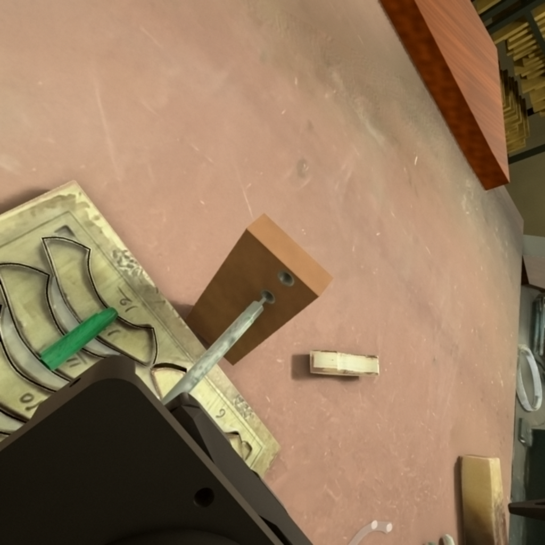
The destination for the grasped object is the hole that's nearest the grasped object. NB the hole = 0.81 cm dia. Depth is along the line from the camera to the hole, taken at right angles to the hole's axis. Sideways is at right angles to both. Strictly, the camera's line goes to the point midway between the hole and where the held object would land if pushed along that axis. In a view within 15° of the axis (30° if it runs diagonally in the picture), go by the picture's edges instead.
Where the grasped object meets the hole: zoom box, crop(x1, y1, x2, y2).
crop(200, 260, 300, 360)
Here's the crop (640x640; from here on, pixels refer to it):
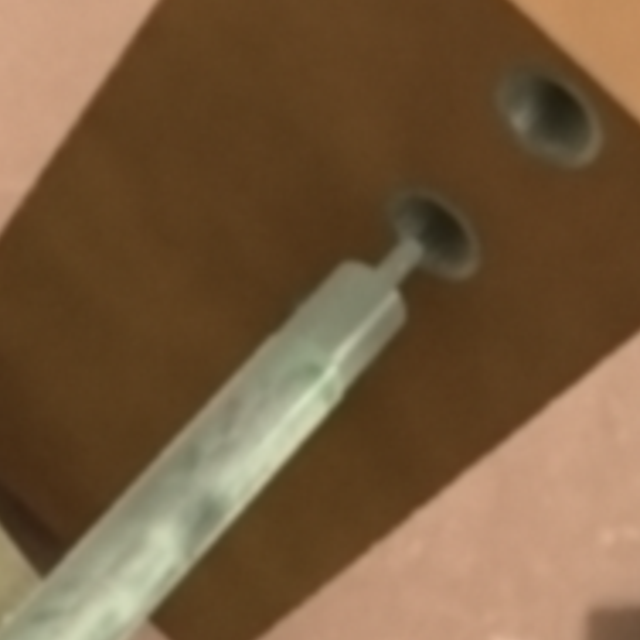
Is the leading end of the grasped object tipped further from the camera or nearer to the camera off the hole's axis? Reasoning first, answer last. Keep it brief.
Leading end at [417, 243]
30 mm back along its center line: [207, 474]
If it were straight, that would be at [212, 471]
The difference has a component of 6.3 px further from the camera
At about 6.2 px/mm, that's 6.3 / 6.2 = 1.0 mm
Its rear end leans asin(1.0 / 30) = 2° that way, so its leading end points nearer to the camera
Answer: nearer
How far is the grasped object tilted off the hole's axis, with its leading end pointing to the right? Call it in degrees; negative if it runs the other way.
0
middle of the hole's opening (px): [431, 233]
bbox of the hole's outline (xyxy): [393, 196, 470, 270]
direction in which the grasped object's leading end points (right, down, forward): [0.55, -0.57, 0.61]
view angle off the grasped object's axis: 56 deg
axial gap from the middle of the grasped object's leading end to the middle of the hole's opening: 1.5 mm
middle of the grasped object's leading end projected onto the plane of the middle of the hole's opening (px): [426, 233]
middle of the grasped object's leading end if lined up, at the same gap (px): [422, 244]
